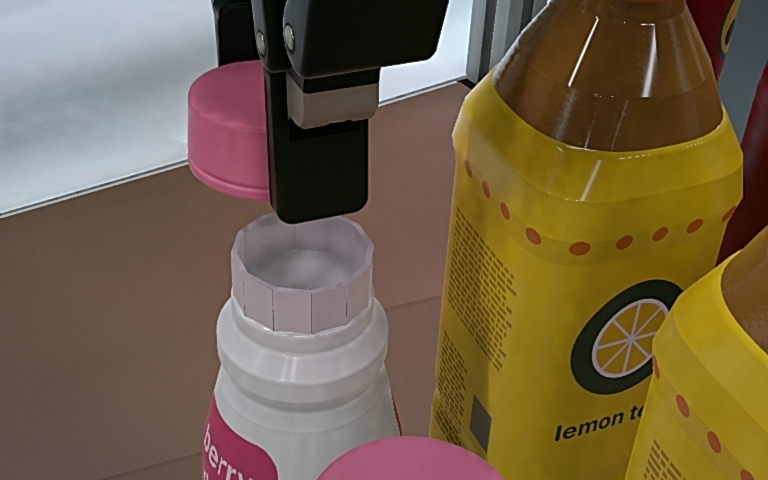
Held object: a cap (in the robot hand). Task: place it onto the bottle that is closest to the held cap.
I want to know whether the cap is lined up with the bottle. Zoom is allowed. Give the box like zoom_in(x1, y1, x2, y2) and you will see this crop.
zoom_in(70, 0, 430, 360)
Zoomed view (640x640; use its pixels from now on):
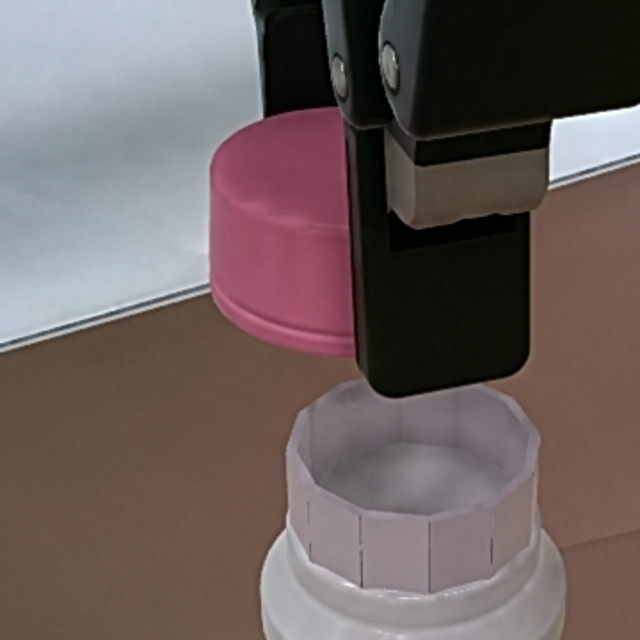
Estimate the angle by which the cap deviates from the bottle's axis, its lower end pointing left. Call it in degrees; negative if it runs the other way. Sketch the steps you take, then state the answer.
Lower end at (356, 289)
10 mm back along its center line: (357, 223)
If it were straight, that would be at (354, 226)
The difference has a component of 2.8 px right
At about 7.5 px/mm, that's 2.8 / 7.5 = 0.4 mm
Its tail end leans asin(0.4 / 10) = 2° that way, so its lower end points left
Answer: +2
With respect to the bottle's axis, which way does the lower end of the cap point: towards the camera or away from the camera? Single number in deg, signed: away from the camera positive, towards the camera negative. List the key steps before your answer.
Lower end at (356, 289)
10 mm back along its center line: (357, 223)
If it were straight, that would be at (354, 226)
The difference has a component of 2.5 px away from the camera
At about 3.8 px/mm, that's 2.5 / 3.8 = 0.7 mm
Its tail end leans asin(0.7 / 10) = 4° that way, so its lower end points towards the camera
Answer: -4
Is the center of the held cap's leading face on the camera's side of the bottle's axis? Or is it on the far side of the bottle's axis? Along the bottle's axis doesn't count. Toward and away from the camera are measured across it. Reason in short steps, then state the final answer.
Lower end at (356, 289), bottle at (414, 442)
Gap along the axis ≈ 12.7 mm
Pushed straight on, it lands at (357, 365)
Its miss has a component of 77.5 px away from the camera
Scale that way ≈ 4.26 px/mm
Offset = 77.5 / 4.26 = 18.2 mm
Answer: Far side
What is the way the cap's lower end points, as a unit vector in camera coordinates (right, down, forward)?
[-0.08, 0.84, 0.53]
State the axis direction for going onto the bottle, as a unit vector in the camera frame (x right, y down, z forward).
[-0.04, 0.80, 0.59]
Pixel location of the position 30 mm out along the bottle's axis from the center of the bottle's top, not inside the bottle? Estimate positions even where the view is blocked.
(414, 249)
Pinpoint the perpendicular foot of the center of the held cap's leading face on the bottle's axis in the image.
(414, 364)
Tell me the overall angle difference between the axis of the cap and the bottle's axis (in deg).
4 degrees
